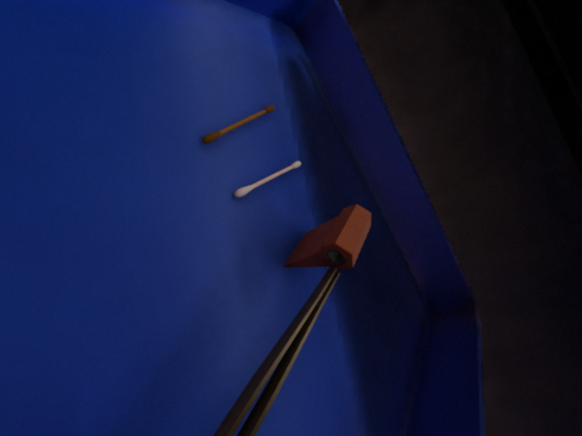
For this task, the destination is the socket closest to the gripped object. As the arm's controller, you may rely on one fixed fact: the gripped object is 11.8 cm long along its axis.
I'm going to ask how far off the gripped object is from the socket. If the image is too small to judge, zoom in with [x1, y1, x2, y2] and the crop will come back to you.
[280, 220, 380, 320]
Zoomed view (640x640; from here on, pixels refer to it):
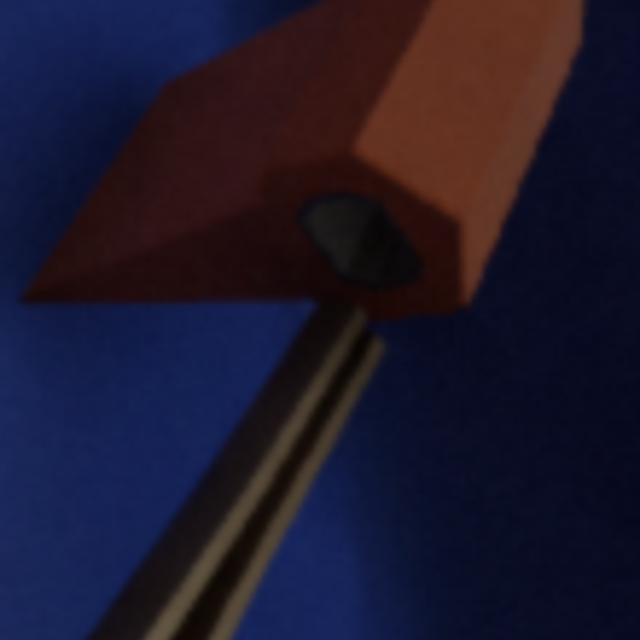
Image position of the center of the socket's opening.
[359, 241]
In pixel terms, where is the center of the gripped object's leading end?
[348, 328]
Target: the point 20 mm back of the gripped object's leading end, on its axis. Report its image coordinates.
[228, 528]
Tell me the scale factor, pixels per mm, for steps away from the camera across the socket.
8.3
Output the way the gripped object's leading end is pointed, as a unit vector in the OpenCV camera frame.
[0.54, -0.55, 0.64]
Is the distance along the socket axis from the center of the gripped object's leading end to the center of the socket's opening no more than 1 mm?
No
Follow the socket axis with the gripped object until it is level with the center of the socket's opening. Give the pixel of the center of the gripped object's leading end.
[364, 296]
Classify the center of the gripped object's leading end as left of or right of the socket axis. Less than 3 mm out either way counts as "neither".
neither
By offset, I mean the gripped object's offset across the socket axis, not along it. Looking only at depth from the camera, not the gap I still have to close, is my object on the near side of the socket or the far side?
It's on the far side.
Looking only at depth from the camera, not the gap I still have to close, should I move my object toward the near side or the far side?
Toward the near side.
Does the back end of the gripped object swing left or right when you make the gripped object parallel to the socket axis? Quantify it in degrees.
Right, 4 degrees
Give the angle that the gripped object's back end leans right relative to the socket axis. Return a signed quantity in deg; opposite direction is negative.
-4
